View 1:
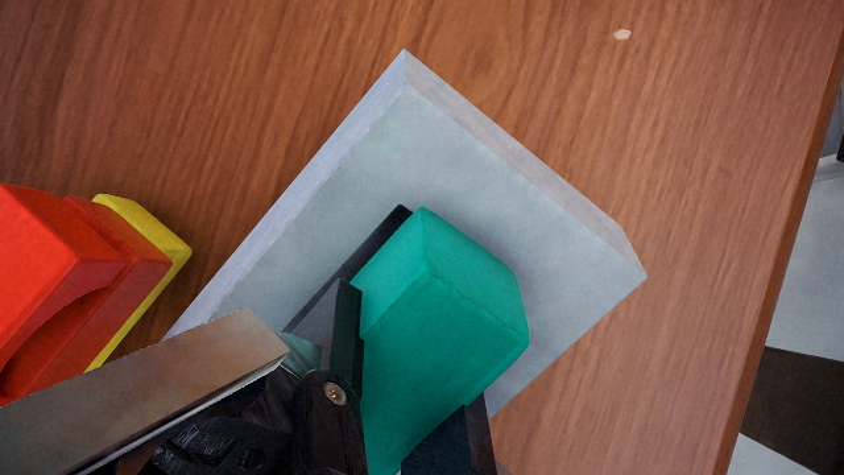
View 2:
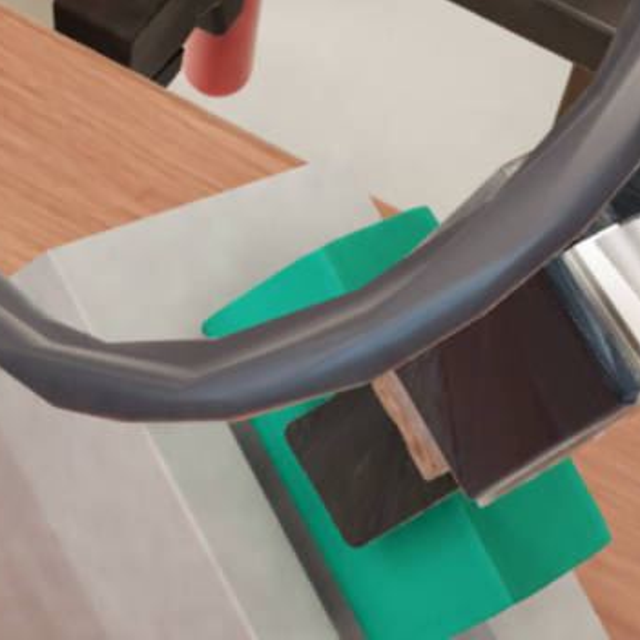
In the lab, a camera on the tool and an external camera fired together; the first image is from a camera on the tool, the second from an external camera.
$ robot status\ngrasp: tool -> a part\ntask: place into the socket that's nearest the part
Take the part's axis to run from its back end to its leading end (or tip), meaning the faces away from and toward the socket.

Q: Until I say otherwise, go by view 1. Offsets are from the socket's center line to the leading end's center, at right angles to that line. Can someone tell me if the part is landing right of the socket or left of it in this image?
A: It's landing right of it.

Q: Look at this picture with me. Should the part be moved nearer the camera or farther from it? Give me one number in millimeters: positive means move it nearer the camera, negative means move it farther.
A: -2.9 mm

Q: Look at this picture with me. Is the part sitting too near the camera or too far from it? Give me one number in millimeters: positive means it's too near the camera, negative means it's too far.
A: +2.9 mm

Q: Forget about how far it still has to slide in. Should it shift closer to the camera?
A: No
